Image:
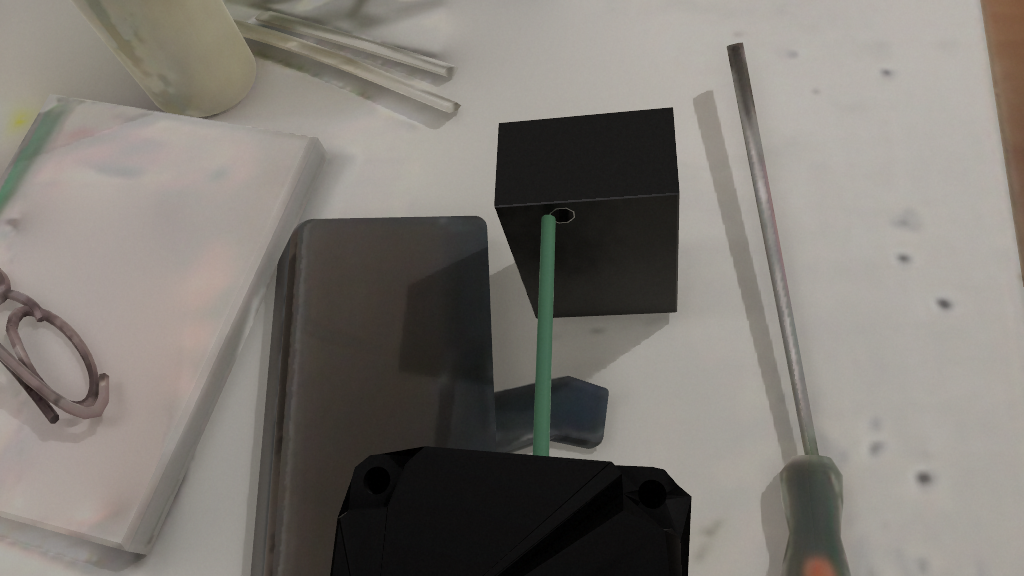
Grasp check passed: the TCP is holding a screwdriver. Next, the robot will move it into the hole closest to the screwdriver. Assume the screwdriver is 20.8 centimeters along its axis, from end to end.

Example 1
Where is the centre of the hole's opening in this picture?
(562, 215)

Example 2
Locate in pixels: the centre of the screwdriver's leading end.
(548, 218)

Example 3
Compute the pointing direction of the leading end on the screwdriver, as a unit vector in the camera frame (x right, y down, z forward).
[0.05, -0.87, 0.49]

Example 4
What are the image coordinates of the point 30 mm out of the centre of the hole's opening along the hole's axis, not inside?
(561, 298)

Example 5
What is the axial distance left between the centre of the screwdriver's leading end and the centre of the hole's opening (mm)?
2.4

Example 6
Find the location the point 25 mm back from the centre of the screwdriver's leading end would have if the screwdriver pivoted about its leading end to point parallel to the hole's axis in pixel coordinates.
(547, 288)

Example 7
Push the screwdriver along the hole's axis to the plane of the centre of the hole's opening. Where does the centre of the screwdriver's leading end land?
(548, 212)

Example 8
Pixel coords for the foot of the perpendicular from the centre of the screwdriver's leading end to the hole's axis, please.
(562, 222)

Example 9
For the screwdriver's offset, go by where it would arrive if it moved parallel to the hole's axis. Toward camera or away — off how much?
1.9 mm toward the camera.

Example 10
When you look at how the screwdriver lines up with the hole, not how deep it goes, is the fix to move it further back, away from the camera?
Yes

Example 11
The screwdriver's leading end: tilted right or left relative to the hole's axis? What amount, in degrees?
0.8 deg right

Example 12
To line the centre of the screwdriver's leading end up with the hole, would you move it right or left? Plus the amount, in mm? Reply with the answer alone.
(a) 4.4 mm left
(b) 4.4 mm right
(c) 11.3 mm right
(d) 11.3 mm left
b

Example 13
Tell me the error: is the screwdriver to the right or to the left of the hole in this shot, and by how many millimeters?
To the left, 4.4 millimeters

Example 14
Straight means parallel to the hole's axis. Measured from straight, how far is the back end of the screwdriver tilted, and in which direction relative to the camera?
2.5°, toward the camera

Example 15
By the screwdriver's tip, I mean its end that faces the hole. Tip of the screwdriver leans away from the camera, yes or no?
Yes
